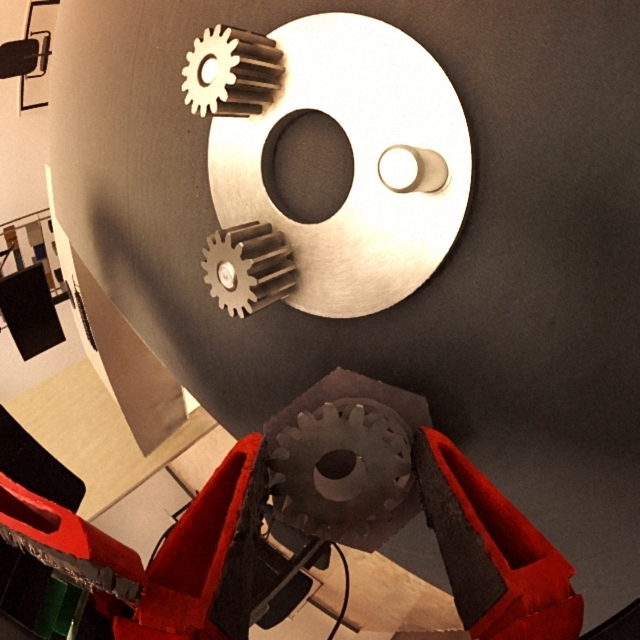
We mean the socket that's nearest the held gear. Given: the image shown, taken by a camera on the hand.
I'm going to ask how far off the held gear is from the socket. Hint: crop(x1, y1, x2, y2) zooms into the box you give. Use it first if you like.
crop(170, 350, 430, 610)
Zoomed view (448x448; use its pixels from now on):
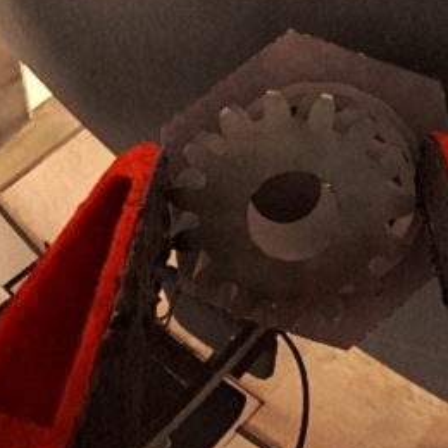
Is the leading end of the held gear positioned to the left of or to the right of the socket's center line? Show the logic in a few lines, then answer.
Leading end at [285, 189], socket at [319, 188]
Gap along the axis ≈ 5.1 mm
Pushed straight in, it lands at [284, 189]
Its miss has a component of 35.0 px to the left
Scale that way ≈ 4.59 px/mm
Offset = 35.0 / 4.59 = 7.6 mm
So: Left
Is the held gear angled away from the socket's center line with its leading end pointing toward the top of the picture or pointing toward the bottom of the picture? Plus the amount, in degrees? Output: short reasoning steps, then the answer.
Leading end at [285, 189]
20 mm back along its center line: [291, 209]
If it were straight, that would be at [289, 185]
The difference has a component of 24.5 px toward the bottom of the picture
At about 5.59 px/mm, that's 24.5 / 5.59 = 4.4 mm
Its tail end leans asin(4.4 / 20) = 13° that way, so its leading end points toward the top of the picture
So: 13° up
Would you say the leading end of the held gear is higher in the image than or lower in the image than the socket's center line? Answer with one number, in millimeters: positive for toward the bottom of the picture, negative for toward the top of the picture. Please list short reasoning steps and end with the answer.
Leading end at [285, 189], socket at [319, 188]
Gap along the axis ≈ 5.1 mm
Pushed straight in, it lands at [284, 189]
Its miss has a component of 0.3 px toward the bottom of the picture
Scale that way ≈ 4.46 px/mm
Offset = 0.3 / 4.46 = 0.1 mm
So: 0.1
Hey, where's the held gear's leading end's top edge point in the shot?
[285, 89]
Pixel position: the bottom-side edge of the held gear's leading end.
[284, 282]
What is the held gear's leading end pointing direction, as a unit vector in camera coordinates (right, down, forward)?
[-0.01, 0.25, 0.97]
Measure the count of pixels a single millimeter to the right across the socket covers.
4.6
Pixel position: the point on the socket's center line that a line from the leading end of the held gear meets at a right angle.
[321, 187]
